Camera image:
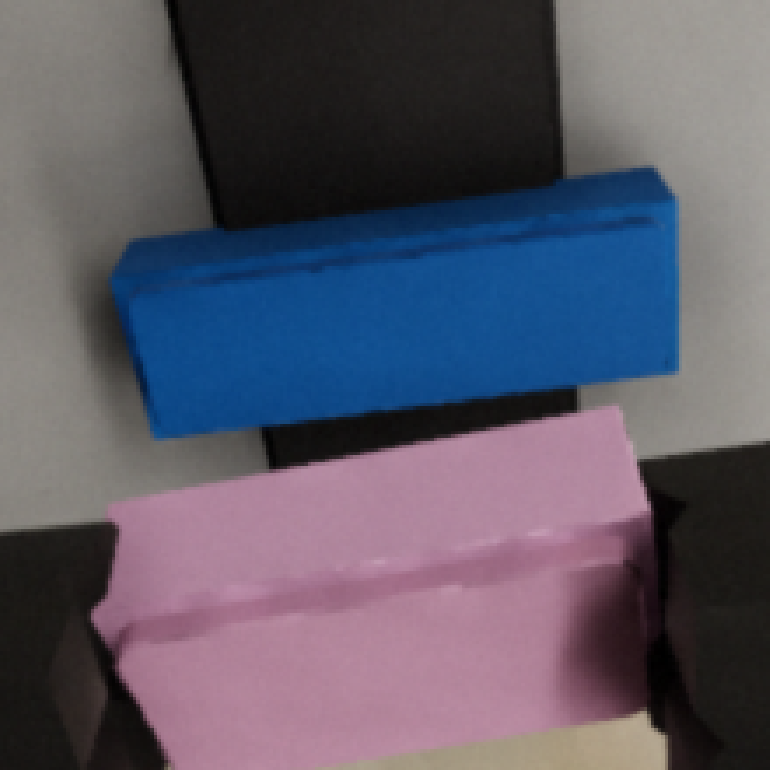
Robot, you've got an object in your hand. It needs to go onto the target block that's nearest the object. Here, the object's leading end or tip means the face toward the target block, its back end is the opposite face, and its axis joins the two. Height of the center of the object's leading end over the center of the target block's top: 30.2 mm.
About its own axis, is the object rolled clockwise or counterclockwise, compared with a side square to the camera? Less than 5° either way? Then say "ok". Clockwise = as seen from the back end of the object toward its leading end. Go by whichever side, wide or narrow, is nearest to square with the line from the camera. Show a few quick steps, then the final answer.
Across its leading end, its midline runs from x=150, y=591 to x=629, y=502
Square to the camera, that would run from x=139, y=560 to x=629, y=535
So it's rolled about 10° counterclockwise
Answer: counterclockwise

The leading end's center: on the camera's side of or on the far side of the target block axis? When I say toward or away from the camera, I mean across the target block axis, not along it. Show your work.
Leading end at x=384, y=548, target block at x=401, y=335
Gap along the axis ≈ 30.2 mm
Pushed straight on, it lands at x=382, y=356
Its miss has a component of 20.5 px away from the camera
Scale that way ≈ 10.76 px/mm
Offset = 20.5 / 10.76 = 1.9 mm
Answer: far side

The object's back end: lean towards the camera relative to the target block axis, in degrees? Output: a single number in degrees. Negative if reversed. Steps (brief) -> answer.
If it were straight, the object would be seen about 33° from end-on
It's seen about 43° from end-on
Its back end leans 43 - 33 = 10° away from the camera, so its leading end points towards the camera
Answer: -10

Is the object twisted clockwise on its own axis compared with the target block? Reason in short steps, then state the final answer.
Across its leading end, its midline runs from x=150, y=591 to x=629, y=502
Matched to the target block, that would run from x=144, y=578 to x=630, y=517
So it's rolled about 4° counterclockwise
Answer: no

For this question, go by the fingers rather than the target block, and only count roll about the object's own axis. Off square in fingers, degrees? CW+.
-5°

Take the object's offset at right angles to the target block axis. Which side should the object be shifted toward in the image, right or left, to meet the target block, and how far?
Right, 1.7 mm

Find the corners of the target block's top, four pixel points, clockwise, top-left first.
x=118, y=294, x=670, y=218, x=672, y=374, x=159, y=441

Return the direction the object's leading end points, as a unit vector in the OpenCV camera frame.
[-0.04, -0.67, 0.74]

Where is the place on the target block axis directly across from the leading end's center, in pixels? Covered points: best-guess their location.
x=409, y=522

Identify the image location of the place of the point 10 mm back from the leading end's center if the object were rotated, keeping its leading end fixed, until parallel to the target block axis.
x=385, y=642
